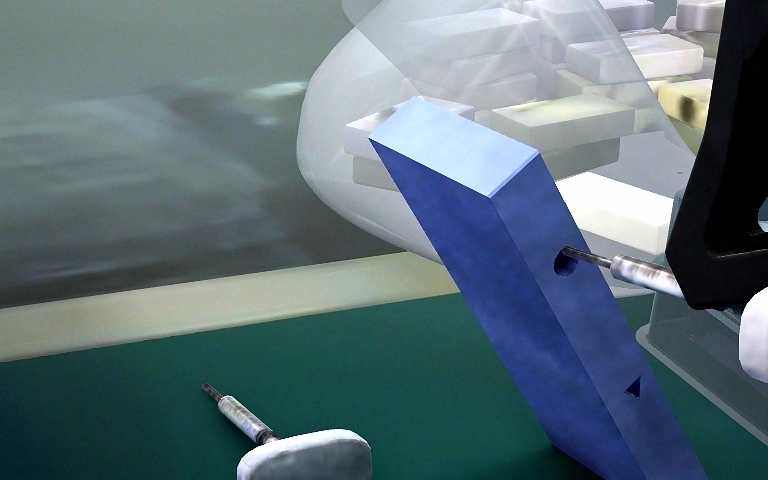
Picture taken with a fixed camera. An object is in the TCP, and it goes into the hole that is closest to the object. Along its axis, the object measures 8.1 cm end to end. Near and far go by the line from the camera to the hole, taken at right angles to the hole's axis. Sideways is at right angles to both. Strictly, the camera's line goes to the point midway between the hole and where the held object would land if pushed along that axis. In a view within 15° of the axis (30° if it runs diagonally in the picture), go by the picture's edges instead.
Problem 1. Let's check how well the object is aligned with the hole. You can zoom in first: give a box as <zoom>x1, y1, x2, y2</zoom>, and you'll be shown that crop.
<zoom>460, 150, 630, 320</zoom>
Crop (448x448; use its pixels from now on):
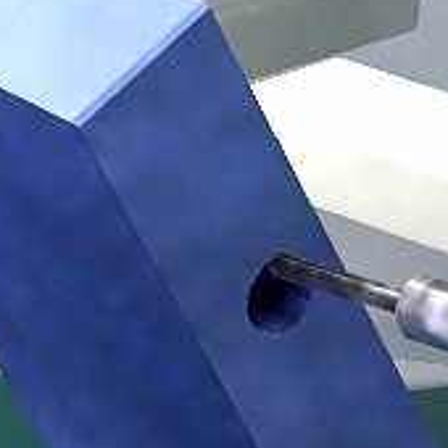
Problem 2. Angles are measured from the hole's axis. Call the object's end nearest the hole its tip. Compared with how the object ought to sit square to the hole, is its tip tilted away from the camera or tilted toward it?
Away from the camera
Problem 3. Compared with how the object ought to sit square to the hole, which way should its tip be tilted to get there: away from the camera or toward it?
Toward it
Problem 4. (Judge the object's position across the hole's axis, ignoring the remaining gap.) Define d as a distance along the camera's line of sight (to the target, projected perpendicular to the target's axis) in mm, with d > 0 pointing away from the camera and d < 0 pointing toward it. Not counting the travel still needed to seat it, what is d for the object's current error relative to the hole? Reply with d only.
-5
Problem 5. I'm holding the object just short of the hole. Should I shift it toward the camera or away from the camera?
I should shift it away from the camera.
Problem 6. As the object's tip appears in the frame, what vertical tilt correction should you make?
Tip tilted up
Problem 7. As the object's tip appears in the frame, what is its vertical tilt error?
Tip tilted down
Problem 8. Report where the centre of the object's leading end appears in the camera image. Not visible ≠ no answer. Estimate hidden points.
(276, 264)
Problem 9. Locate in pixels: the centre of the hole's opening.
(280, 295)
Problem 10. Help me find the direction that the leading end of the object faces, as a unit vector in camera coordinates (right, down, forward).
[-0.54, -0.19, 0.82]
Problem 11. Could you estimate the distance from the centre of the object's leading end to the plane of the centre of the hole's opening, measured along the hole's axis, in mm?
3 mm
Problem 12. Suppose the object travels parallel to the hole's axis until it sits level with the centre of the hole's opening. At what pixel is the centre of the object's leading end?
(253, 252)
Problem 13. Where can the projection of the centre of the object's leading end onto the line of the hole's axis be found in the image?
(303, 307)
